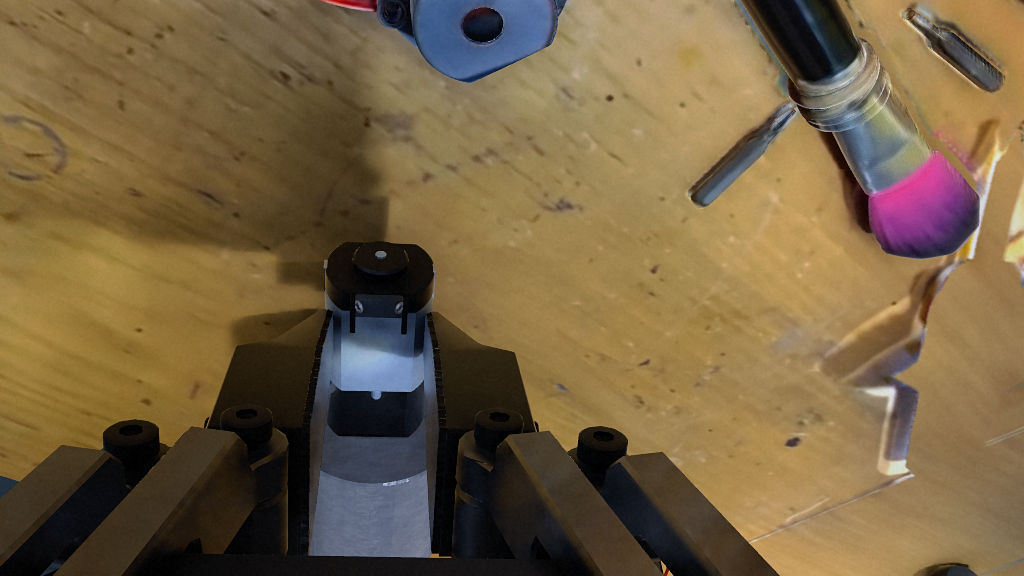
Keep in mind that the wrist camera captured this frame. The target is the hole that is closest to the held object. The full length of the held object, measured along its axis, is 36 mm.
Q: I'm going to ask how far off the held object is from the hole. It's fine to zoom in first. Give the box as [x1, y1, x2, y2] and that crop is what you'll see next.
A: [180, 190, 500, 510]
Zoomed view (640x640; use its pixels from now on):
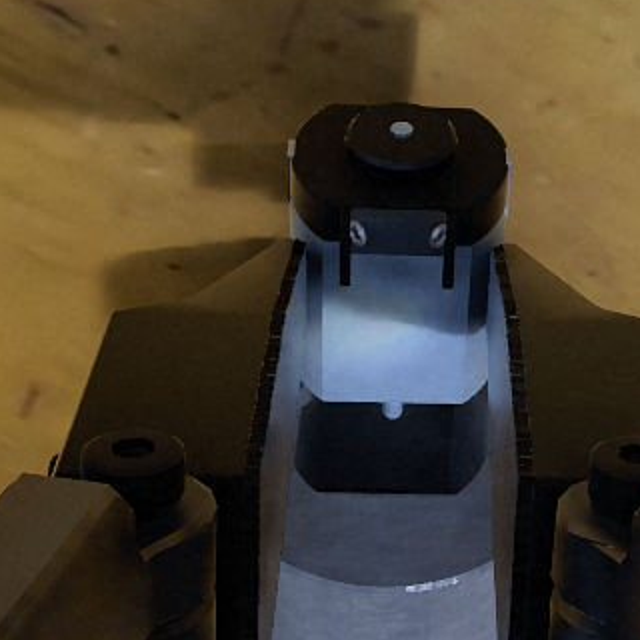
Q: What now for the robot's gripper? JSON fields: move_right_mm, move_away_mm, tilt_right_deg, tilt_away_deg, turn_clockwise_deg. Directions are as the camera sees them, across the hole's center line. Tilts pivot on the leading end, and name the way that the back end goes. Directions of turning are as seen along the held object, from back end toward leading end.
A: {"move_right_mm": -0.3, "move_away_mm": -0.3, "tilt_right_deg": 0, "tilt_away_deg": -8, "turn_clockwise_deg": 0}
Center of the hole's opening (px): (389, 429)
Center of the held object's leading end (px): (392, 413)
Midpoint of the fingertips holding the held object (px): (399, 263)
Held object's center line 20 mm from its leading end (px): (397, 264)
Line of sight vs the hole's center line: 36°
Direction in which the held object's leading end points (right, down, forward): [-0.11, 0.78, 0.62]
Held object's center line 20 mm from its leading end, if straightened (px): (398, 285)
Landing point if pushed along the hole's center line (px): (391, 427)
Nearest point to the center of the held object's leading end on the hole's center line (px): (389, 415)
